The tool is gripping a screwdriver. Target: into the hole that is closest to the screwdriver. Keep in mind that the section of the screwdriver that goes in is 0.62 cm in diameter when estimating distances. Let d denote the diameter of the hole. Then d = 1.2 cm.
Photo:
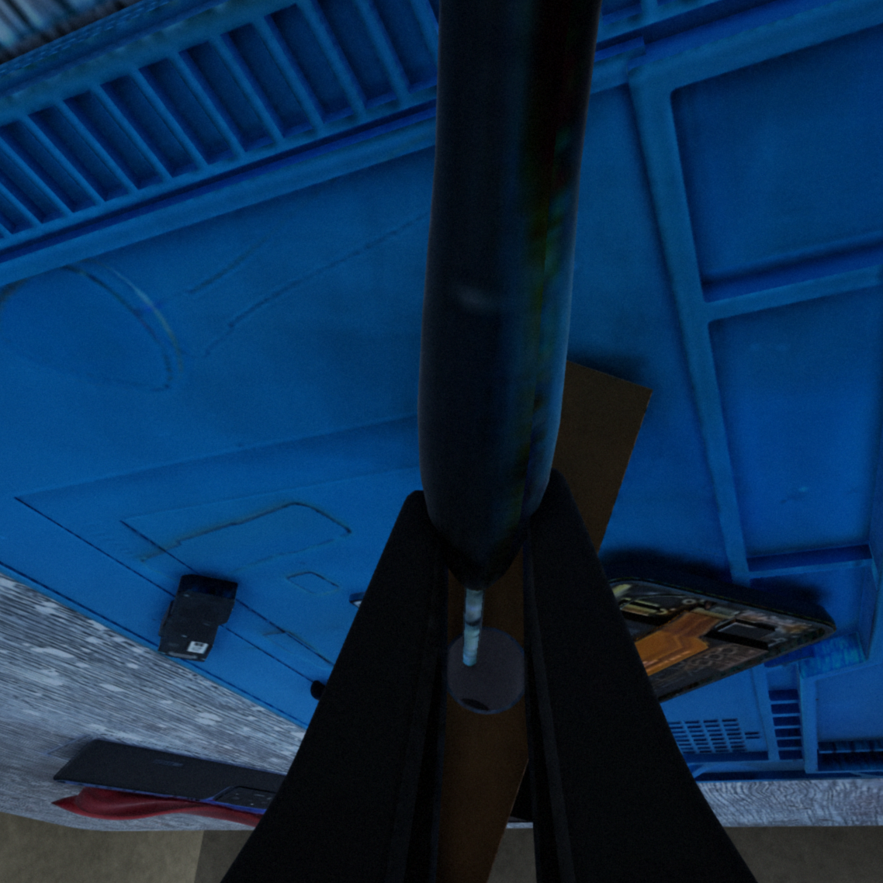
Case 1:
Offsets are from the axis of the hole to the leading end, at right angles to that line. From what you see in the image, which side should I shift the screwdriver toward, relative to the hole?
The right
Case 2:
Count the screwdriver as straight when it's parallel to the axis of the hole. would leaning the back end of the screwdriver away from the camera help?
yes
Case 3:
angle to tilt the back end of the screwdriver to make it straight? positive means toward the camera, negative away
-2°
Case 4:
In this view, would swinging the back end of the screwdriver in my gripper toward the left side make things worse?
Yes
